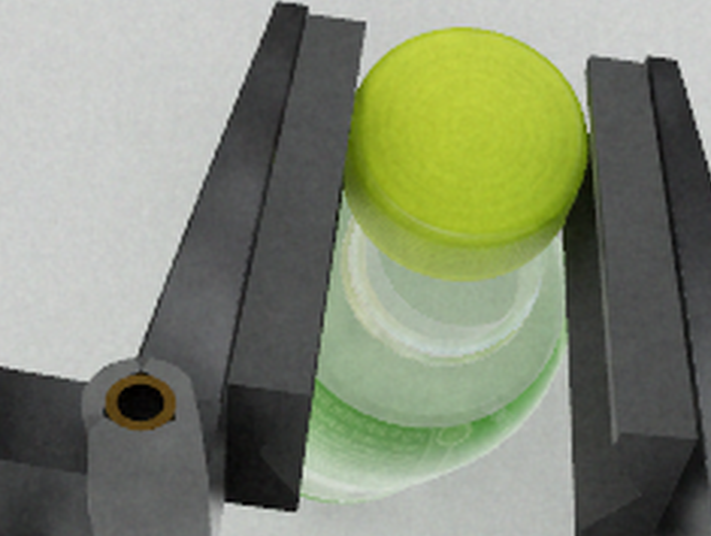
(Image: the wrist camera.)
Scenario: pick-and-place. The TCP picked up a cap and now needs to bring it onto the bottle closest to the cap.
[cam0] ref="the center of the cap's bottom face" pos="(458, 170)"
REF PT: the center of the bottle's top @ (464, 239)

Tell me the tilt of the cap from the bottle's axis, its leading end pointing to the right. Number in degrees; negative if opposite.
6

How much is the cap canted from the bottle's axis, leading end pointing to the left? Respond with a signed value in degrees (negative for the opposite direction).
-6

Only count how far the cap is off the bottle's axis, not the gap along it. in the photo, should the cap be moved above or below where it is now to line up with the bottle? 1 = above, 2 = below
2

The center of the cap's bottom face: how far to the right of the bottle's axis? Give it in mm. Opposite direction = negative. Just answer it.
-5.4

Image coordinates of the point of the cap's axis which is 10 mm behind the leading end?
(467, 138)

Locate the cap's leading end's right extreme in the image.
(574, 174)

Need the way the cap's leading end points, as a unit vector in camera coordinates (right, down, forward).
[-0.14, 0.45, 0.88]

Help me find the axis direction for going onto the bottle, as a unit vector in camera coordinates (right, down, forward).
[-0.24, 0.35, 0.91]

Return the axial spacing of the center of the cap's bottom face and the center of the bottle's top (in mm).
21.1 mm

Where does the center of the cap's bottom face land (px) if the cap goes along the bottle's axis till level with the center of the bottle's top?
(427, 213)

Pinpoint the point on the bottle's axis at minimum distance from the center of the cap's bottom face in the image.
(499, 199)
